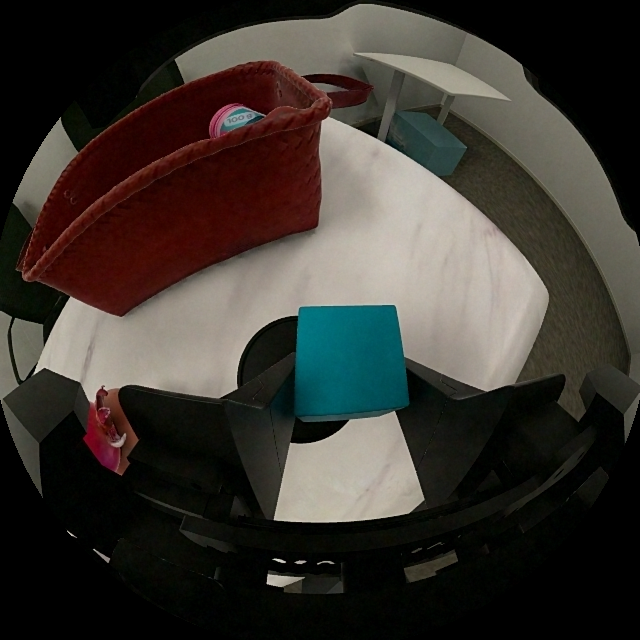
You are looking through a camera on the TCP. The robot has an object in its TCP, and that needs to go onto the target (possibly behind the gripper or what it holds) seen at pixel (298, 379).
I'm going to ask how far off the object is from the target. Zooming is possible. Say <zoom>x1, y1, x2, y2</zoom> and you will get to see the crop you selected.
<zoom>190, 240, 510, 560</zoom>
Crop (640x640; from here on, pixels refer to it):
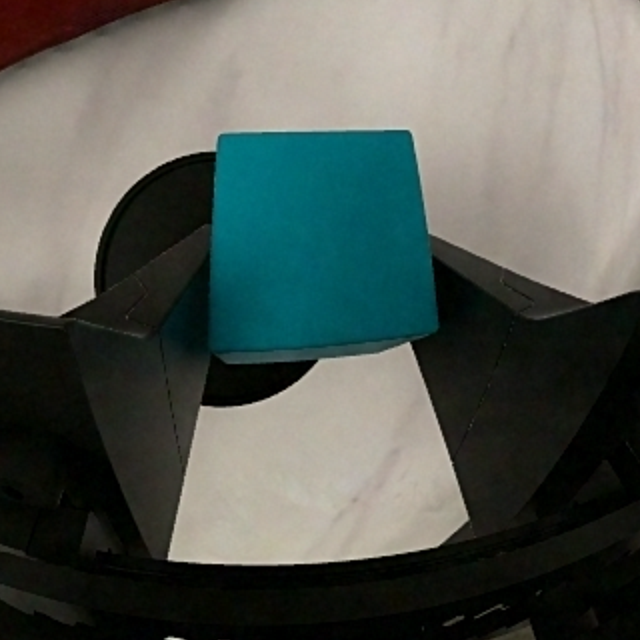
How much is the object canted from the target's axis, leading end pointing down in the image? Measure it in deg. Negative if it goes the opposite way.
16
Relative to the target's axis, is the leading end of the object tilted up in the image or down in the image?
Down
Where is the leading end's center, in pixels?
(303, 280)
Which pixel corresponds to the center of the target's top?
(217, 278)
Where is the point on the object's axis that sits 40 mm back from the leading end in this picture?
(329, 227)
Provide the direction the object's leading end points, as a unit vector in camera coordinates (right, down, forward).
[-0.03, 0.48, 0.87]
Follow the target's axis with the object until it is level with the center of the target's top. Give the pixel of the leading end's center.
(292, 277)
